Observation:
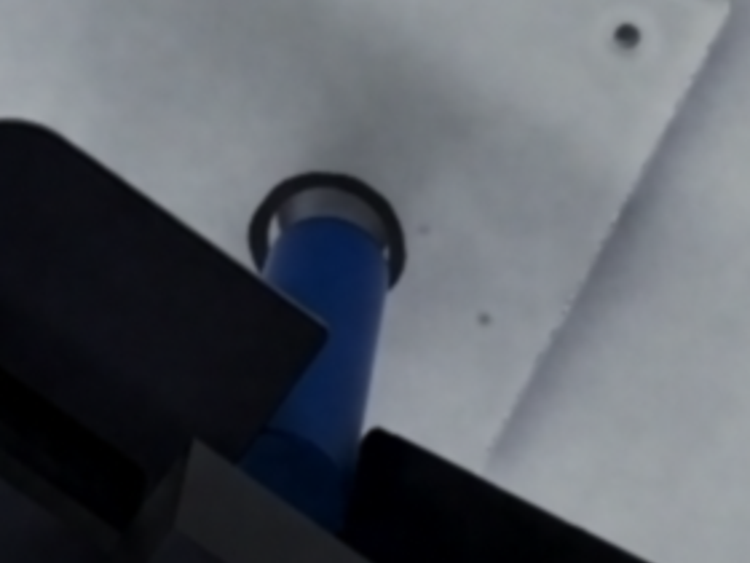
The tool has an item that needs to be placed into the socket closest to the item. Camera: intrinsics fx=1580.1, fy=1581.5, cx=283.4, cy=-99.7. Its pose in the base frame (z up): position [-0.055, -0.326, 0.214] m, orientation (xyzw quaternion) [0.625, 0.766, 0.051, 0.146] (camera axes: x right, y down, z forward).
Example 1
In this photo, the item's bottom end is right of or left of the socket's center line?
right

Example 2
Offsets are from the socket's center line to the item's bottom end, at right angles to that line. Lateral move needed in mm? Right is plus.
-1.0 mm

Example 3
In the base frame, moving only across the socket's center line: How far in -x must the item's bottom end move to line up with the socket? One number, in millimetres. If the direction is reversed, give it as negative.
-2.9

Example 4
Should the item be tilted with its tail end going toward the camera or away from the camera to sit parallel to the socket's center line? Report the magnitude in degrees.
1° away

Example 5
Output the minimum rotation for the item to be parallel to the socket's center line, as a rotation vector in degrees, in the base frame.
[1, 1, 0]

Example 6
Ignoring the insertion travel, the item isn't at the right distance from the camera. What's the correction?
Move it farther from the camera.

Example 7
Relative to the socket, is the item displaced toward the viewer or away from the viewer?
Toward the viewer

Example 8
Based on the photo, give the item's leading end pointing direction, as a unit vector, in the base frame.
[0.01, -0.01, -1.00]
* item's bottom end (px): (328, 271)
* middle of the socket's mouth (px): (327, 243)
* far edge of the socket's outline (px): (313, 296)
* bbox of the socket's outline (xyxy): [267, 187, 389, 298]
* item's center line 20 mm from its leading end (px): (307, 350)
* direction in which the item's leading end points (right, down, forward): [0.15, -0.25, 0.96]
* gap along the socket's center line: 12.6 mm
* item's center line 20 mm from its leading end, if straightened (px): (305, 351)
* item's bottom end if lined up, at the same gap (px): (315, 288)
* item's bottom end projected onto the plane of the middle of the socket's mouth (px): (340, 227)
